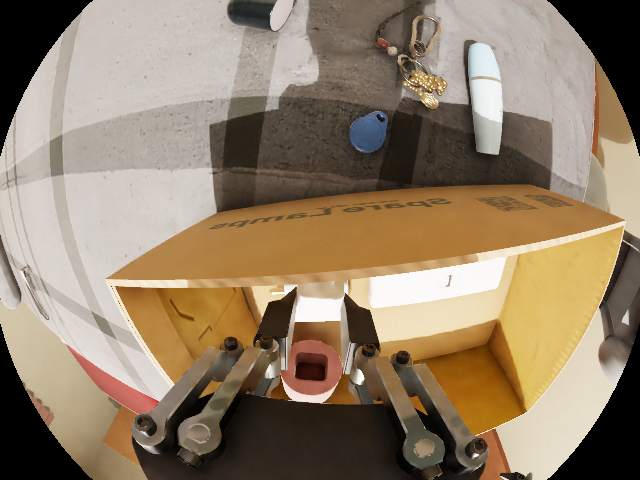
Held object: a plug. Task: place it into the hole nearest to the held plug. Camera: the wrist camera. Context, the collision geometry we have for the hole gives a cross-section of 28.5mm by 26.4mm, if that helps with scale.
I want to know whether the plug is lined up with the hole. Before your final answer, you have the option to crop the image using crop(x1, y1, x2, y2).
crop(230, 230, 400, 400)
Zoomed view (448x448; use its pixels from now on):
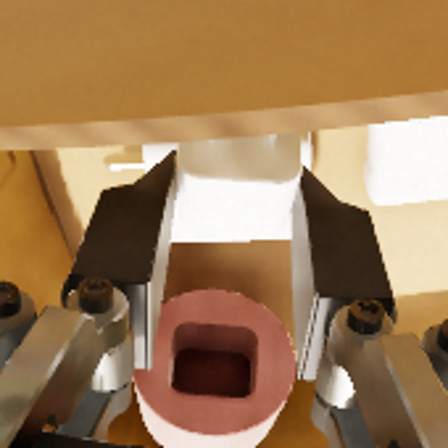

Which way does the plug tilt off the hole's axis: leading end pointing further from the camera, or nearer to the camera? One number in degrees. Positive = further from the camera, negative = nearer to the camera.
7

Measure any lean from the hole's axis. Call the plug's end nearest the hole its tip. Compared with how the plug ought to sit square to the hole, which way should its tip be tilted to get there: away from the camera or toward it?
Toward it

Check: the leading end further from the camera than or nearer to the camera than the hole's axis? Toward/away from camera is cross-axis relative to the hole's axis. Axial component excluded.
further

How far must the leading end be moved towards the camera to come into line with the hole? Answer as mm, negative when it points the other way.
19.7

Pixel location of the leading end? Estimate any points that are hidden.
(234, 193)

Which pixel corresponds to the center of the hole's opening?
(213, 359)

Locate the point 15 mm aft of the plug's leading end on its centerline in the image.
(237, 163)

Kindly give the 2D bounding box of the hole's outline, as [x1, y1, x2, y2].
[166, 320, 258, 399]

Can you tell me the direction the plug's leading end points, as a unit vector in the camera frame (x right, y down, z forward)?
[-0.05, 0.70, 0.72]

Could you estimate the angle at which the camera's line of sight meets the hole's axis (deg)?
20

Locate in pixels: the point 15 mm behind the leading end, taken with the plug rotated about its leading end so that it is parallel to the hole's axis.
(239, 156)

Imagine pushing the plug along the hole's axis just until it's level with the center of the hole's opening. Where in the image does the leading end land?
(219, 308)
